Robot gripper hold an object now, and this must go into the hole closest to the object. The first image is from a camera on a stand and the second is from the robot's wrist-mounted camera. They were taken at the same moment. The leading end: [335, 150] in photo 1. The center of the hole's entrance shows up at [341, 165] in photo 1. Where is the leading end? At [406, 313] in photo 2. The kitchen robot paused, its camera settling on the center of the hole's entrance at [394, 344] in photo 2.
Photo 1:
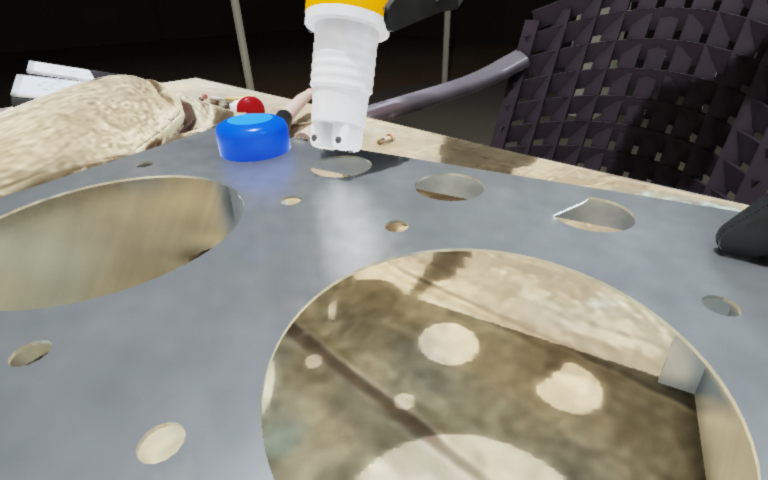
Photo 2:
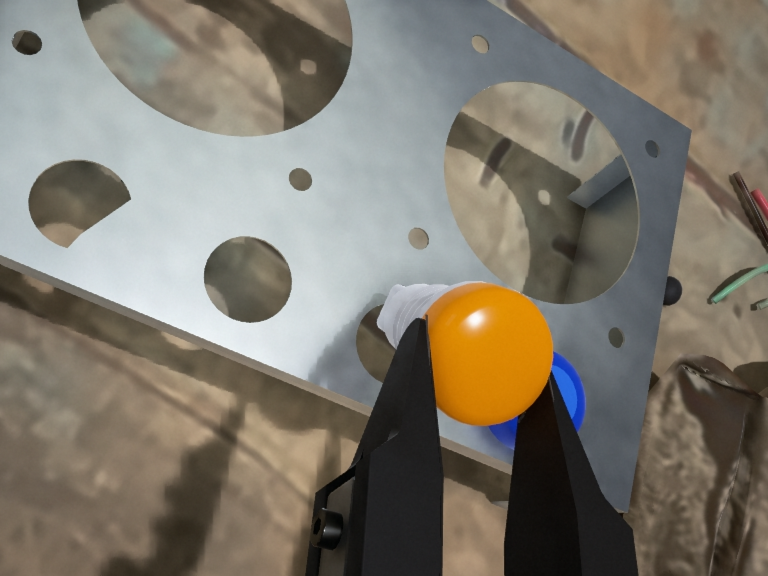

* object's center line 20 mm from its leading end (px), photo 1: [341, 88]
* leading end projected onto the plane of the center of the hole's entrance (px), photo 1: [337, 172]
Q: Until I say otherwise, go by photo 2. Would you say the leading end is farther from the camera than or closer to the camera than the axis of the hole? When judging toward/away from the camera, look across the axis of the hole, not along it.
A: farther
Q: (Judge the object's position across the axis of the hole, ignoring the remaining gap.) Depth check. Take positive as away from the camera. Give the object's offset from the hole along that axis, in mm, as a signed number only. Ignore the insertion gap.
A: +2.4
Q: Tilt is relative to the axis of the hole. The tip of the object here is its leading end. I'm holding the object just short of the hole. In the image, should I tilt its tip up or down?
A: Down
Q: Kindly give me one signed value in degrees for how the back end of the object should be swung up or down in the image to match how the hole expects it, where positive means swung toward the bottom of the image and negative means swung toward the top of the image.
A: -18°
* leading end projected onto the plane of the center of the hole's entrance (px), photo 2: [393, 319]
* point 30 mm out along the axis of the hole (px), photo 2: [451, 321]
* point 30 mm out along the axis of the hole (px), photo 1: [334, 76]
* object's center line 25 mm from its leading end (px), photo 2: [445, 334]
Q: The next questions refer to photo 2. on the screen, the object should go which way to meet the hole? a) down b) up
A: a
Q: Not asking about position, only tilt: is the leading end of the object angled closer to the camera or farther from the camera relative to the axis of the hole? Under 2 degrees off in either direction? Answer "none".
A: farther
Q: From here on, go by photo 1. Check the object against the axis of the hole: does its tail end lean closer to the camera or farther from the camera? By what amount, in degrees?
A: 20 degrees farther
